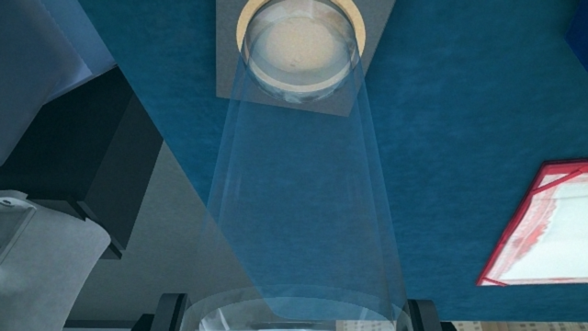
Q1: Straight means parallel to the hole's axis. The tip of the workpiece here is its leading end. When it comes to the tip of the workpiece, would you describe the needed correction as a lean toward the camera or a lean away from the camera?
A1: Toward

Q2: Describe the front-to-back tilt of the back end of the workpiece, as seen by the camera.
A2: Leaning toward the camera

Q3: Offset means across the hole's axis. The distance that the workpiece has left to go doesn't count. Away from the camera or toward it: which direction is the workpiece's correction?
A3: Away from the camera.
